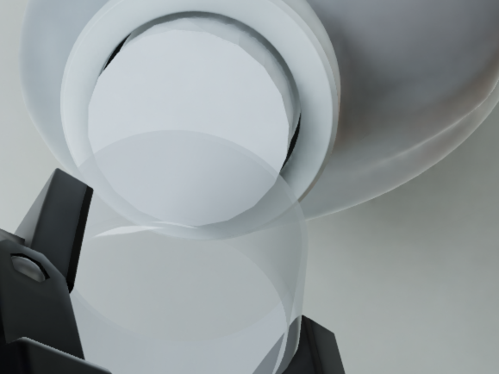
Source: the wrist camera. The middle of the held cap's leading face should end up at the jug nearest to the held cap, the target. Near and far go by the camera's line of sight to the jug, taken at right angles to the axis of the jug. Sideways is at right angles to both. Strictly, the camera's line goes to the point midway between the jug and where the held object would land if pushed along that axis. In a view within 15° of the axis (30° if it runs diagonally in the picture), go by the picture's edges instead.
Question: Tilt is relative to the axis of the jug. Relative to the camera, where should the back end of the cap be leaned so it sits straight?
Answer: Toward the camera

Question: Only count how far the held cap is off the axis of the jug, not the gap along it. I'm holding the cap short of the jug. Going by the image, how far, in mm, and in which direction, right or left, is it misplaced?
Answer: 8.4 mm, right

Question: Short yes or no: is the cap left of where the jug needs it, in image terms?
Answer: No

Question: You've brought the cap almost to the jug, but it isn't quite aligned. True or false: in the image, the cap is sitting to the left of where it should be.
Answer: False

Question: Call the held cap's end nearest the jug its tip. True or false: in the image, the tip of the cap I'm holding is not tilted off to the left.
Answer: False

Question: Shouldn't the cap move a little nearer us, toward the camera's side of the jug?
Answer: Yes
